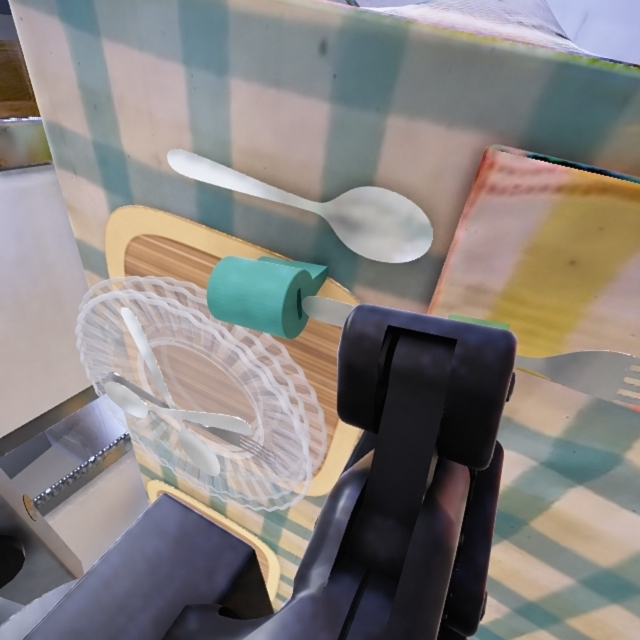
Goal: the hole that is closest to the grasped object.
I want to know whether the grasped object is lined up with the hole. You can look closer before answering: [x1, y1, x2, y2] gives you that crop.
[260, 260, 360, 360]
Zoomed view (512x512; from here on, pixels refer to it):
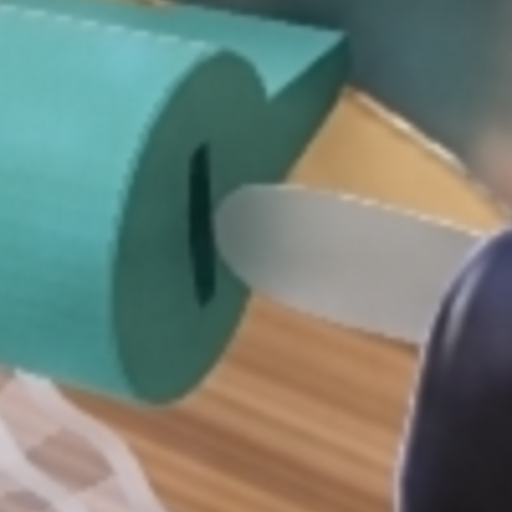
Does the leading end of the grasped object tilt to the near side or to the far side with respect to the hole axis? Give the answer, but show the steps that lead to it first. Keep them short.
If it were straight, the grasped object would be seen about 67° from end-on
It's seen about 60° from end-on
Its back end leans 67 - 60 = 7° to the near side, so its leading end points to the far side
So: far side
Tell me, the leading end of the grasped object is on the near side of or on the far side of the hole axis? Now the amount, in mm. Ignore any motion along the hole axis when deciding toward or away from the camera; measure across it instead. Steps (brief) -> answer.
Leading end at (216,231), hole at (200,230)
Gap along the axis ≈ 3.0 mm
Pushed straight in, it lands at (189,225)
Its miss has a component of 11.5 px to the near side
Scale that way ≈ 3.89 px/mm
Offset = 11.5 / 3.89 = 3.0 mm
So: near side, 3.0 mm
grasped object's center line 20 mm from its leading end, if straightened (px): (395,273)
